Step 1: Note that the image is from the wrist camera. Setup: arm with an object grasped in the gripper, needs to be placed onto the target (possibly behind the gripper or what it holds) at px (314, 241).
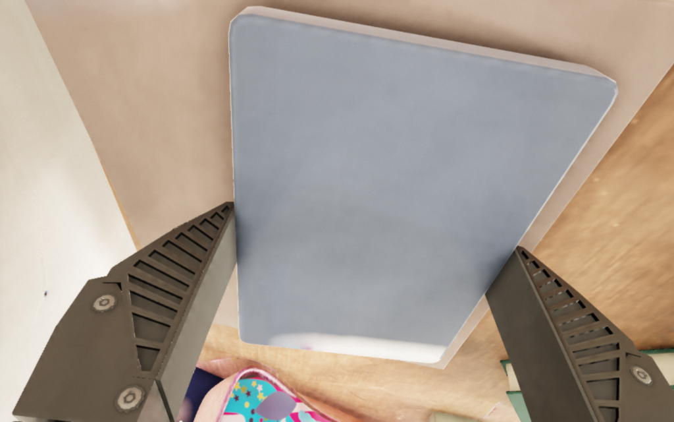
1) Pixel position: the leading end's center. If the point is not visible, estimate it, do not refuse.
(370, 231)

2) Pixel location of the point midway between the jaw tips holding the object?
(369, 210)

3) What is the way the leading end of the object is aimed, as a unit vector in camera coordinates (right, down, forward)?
[0.03, -0.63, 0.78]

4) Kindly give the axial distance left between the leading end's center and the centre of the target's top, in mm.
15.3 mm

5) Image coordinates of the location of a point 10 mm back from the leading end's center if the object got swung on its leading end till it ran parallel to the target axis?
(368, 250)

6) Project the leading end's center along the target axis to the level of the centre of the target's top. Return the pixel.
(373, 206)

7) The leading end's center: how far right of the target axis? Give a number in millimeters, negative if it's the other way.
24.3

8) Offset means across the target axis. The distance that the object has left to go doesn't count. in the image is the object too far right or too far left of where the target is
too far right

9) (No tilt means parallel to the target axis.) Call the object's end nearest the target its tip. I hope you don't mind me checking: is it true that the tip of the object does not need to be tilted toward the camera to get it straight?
No

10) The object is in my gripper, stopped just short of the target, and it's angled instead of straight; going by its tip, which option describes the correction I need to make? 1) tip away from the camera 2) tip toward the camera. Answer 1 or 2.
2

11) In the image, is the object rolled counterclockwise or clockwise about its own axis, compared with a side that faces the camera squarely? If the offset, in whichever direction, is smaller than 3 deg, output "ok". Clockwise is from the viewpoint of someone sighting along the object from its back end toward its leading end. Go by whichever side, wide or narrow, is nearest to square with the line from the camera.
Clockwise

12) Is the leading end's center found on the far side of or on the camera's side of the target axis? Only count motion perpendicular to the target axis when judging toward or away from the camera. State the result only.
Camera's side

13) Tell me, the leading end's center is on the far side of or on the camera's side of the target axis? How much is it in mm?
Camera's side, 31.1 mm

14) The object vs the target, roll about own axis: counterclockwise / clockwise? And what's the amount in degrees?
Clockwise, 3.5 deg
